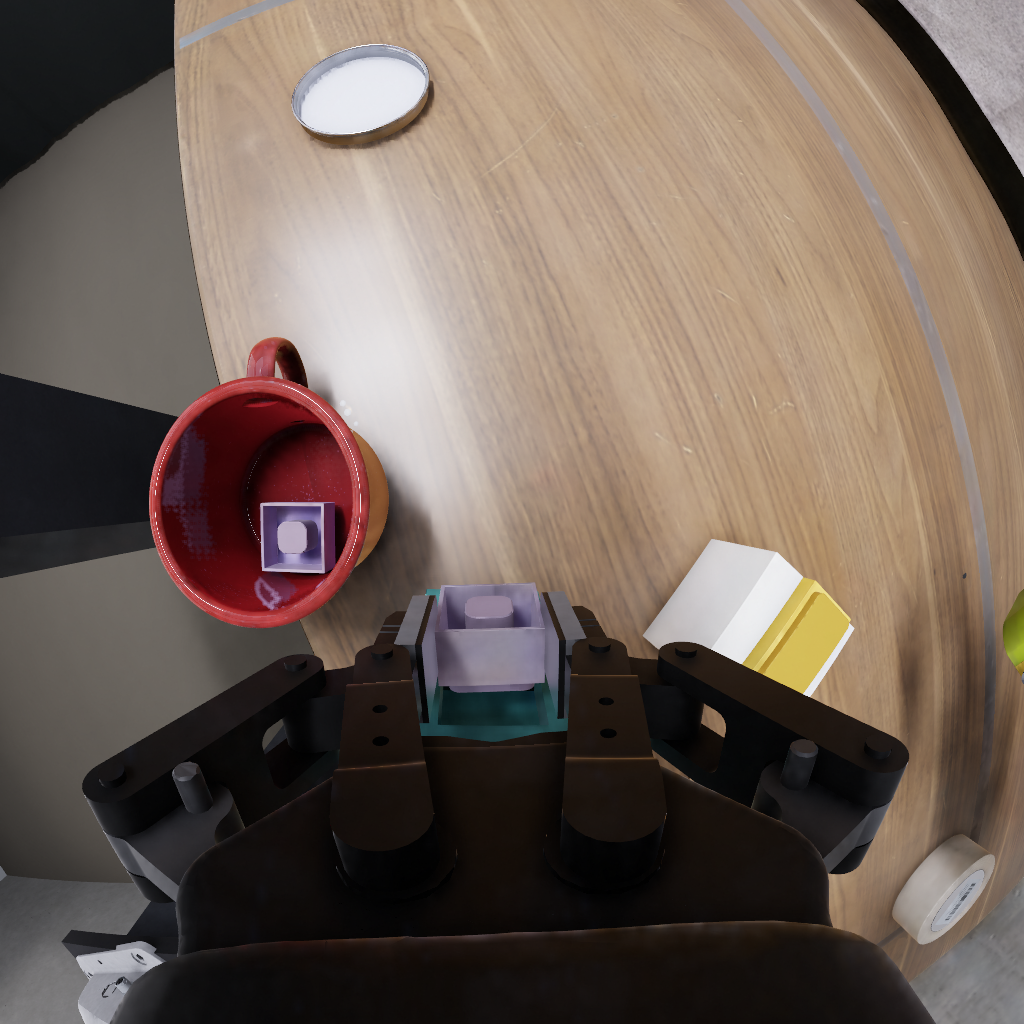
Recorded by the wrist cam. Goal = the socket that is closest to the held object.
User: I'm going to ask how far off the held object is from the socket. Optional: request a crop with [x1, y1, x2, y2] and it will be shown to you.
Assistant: [350, 570, 560, 780]
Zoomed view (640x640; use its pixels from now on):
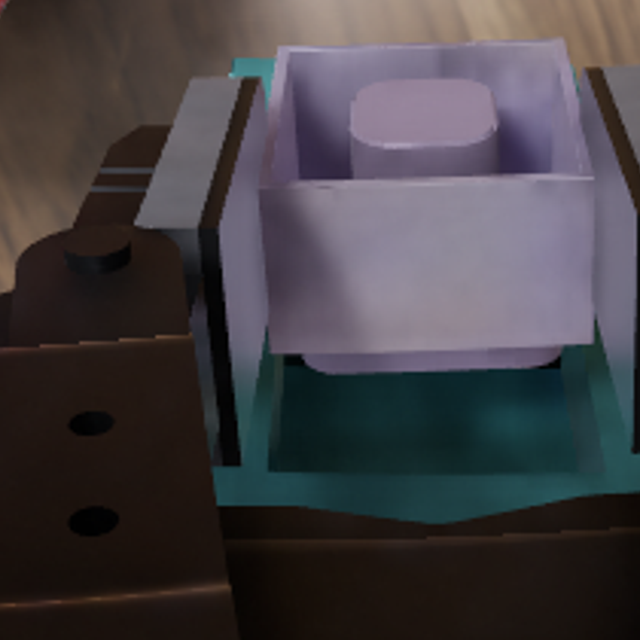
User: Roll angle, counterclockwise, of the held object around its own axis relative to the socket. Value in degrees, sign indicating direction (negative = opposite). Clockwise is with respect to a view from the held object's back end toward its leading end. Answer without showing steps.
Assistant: -1
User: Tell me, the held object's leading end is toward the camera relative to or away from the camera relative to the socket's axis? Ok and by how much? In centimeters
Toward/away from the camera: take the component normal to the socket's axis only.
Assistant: toward, 0.27 cm
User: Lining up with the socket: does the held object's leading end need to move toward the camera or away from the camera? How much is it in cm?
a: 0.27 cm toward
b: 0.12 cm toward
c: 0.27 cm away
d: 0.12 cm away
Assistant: c
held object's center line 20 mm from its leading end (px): [424, 140]
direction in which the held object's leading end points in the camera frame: [0.01, 0.96, 0.29]
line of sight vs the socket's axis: 51 degrees
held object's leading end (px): [430, 300]
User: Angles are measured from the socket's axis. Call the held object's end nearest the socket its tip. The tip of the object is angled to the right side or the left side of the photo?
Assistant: It is angled to the right side.
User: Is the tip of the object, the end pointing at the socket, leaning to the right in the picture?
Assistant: Yes
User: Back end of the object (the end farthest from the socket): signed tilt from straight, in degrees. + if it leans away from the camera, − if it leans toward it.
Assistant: 2°
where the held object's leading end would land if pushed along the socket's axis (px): [427, 384]
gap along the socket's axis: 1.19 cm
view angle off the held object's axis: 56 degrees
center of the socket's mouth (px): [431, 369]
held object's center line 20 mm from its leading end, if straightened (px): [437, 144]
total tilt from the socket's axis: 4 degrees
